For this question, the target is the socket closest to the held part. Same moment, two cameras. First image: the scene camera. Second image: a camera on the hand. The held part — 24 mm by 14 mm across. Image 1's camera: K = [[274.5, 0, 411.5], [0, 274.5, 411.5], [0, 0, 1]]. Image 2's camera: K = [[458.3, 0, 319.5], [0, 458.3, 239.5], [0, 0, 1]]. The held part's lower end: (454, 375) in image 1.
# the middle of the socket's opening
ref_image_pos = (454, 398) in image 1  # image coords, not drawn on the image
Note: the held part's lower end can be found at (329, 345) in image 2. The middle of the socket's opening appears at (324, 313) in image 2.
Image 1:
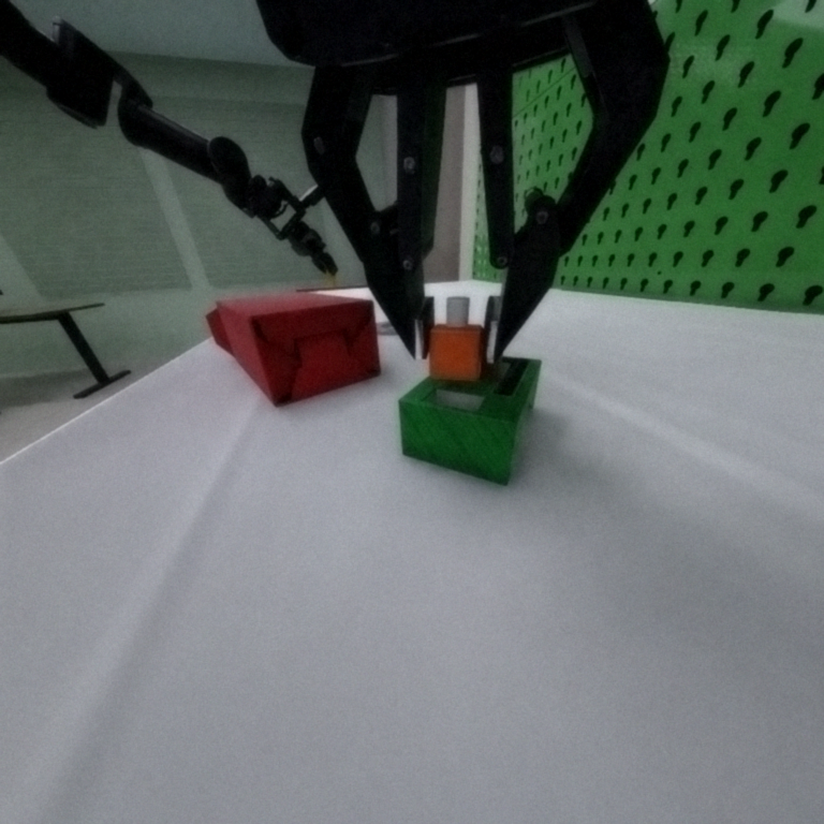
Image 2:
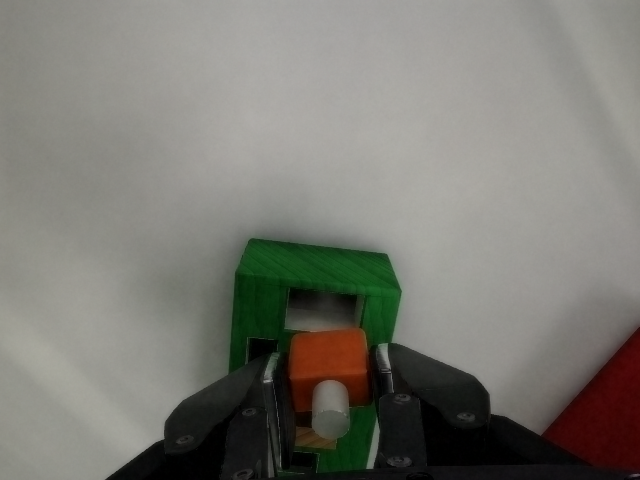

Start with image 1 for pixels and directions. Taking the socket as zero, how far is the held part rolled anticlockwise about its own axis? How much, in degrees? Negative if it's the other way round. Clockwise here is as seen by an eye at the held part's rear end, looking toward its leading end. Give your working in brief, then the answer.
Across its leading end, its midline runs from (431, 374) to (478, 377)
Matched to the socket, that would run from (433, 372) to (477, 379)
So it's rolled about 14° anticlockwise
Final answer: +14
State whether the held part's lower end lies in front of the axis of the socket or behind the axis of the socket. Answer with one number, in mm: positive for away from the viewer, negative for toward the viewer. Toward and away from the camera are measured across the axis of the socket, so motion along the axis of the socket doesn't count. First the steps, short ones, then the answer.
Image 1: leading end at (454, 375), socket at (454, 398)
Image 2: leading end at (329, 345), socket at (324, 313)
Let g be the gap along the axis, d the offset away from image 1's camera, and s the offset to the right in image 1
s ≈ -0.1 mm
In image 1 it looks 11.2 mm out along the axis: 0.9 g + 0.44 d = 11.2
In image 2 it looks 10.6 mm out along the axis: 0.48 g + 0.86 d + 0.18 s = 10.6
Solving: g = 8.8 mm, d = 7.4 mm
Final answer: +7.4
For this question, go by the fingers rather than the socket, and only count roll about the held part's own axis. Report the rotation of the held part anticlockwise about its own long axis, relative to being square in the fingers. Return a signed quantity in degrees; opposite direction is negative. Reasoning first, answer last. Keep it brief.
Across its leading end, its midline runs from (431, 374) to (478, 377)
Square in the fingers, that would run from (431, 374) to (478, 377)
So it's rolled about 0°
Final answer: 0
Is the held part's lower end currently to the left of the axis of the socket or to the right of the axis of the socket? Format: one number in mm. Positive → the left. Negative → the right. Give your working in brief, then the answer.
Leading end at (454, 375), socket at (454, 398)
Gap along the axis ≈ 8.8 mm
Pushed straight in, it lands at (454, 391)
Its miss has a component of 0.3 px to the left
Scale that way ≈ 2.03 px/mm
Offset = 0.3 / 2.03 = 0.1 mm
Final answer: +0.1
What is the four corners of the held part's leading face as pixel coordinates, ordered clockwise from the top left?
(434, 370), (479, 372), (477, 382), (429, 378)
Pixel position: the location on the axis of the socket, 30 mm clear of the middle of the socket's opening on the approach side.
(456, 336)
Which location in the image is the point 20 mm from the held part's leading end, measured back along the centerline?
(456, 334)
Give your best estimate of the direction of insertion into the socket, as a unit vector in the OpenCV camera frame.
[0.05, 0.88, 0.48]
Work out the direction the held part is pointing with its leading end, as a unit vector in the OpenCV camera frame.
[0.03, 0.88, 0.47]
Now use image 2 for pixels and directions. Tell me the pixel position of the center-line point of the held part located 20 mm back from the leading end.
(330, 384)
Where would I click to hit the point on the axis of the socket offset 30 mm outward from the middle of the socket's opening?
(325, 365)
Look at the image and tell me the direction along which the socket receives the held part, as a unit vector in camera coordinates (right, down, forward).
[0.00, -0.33, 0.94]
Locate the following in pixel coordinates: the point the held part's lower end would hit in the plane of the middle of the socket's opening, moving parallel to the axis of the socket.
(329, 331)
